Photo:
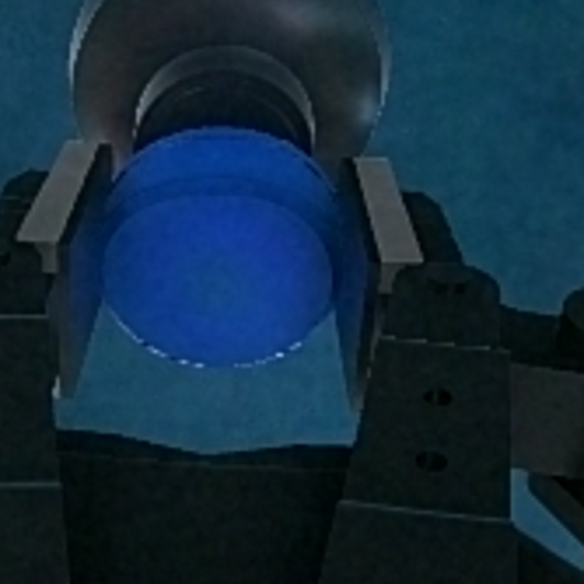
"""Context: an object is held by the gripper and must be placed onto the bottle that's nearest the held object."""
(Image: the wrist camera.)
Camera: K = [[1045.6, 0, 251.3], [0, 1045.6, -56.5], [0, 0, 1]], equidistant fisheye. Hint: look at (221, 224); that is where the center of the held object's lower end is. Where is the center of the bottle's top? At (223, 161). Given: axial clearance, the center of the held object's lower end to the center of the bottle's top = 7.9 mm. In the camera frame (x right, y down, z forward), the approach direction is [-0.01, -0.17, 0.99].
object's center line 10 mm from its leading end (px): (220, 262)
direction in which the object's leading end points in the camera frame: [0.00, -0.29, 0.96]
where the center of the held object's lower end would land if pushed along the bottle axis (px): (222, 202)
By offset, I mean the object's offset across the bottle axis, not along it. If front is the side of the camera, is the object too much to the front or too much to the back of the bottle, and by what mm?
Too much to the back, 6.8 mm.
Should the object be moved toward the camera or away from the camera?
toward the camera
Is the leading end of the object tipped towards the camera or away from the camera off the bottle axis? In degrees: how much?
7° towards
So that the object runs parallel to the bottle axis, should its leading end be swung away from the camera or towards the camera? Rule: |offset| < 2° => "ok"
away
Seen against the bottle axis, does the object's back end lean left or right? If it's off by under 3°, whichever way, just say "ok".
ok
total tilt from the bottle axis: 7°
